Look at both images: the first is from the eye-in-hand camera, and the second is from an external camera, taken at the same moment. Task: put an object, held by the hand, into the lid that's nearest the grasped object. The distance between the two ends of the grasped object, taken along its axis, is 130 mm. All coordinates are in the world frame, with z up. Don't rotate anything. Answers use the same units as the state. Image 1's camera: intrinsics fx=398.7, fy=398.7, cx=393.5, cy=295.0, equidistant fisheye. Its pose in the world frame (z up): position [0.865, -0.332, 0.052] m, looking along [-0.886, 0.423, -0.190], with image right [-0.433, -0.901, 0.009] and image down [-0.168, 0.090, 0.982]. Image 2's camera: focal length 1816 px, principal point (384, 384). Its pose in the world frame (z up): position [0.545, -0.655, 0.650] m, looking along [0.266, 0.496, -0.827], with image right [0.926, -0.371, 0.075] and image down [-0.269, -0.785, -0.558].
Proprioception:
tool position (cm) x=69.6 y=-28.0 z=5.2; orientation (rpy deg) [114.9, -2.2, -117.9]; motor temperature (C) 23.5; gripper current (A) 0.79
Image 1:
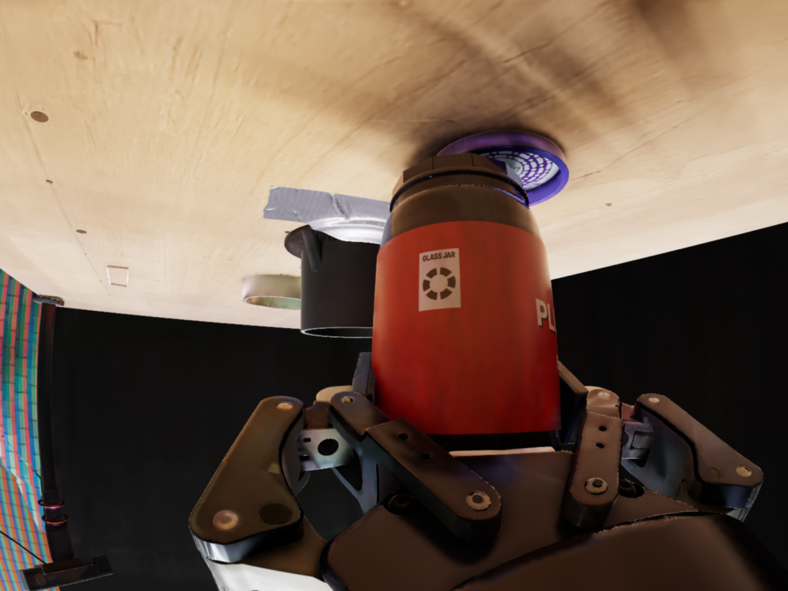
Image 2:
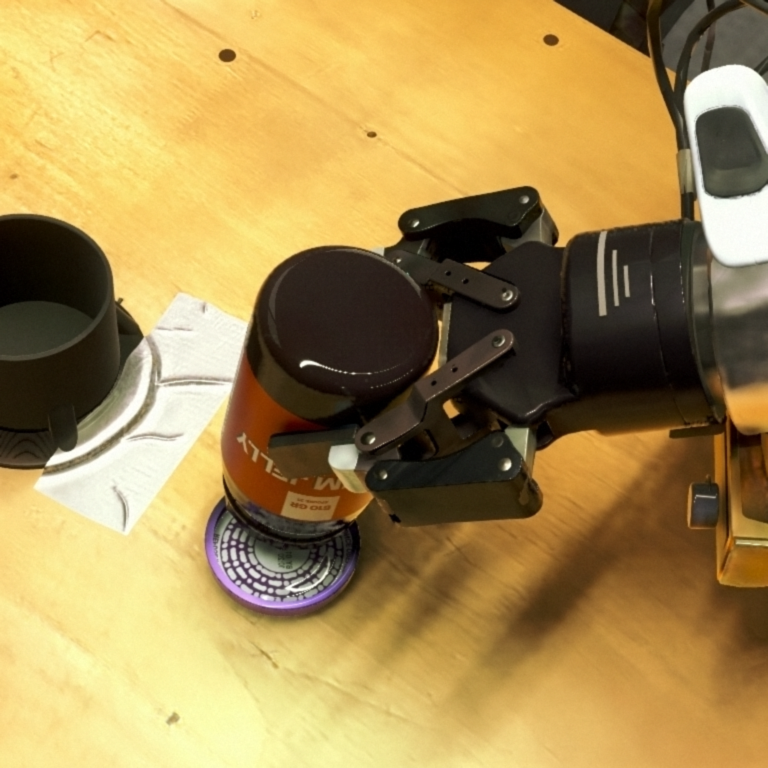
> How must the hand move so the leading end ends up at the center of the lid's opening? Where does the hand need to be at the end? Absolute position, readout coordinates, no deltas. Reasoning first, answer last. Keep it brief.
Now at x=69.6 y=-28.0 z=5.2
Move by x=-1.0 y=-1.8 z=-0.6
x: 69.6 - 1.0 = 68.6
y: -28.0 - 1.8 = -29.8
z: 5.2 - 0.6 = 4.6
=> x=68.6 y=-29.8 z=4.6
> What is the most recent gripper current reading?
0.79 A
